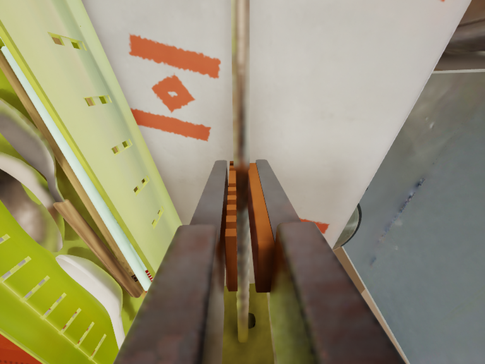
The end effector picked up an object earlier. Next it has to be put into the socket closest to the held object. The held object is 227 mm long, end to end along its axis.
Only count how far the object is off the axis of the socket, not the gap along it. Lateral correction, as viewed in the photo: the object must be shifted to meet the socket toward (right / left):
Right

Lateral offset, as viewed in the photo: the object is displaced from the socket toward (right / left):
Left

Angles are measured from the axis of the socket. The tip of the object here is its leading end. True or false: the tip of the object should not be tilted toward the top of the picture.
False

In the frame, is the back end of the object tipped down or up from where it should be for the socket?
up

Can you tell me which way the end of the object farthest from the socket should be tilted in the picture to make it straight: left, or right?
Left

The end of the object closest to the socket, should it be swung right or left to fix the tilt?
It should be swung right.

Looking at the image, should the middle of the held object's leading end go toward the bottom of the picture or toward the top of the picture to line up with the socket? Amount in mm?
7.6 mm up

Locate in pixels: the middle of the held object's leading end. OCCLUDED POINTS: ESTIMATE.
[243, 337]

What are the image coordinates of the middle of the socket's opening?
[249, 320]

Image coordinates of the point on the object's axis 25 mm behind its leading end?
[242, 306]

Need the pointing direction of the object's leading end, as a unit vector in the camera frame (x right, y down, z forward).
[0.00, 0.91, 0.42]

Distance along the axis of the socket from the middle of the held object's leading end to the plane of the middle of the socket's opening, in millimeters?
Unclear when looking along the axis: about 0 to 14 mm. A look from the side would help.

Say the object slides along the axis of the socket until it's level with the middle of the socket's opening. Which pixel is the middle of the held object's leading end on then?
[244, 338]

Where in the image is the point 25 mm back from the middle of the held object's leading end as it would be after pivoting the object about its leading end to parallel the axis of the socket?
[231, 332]
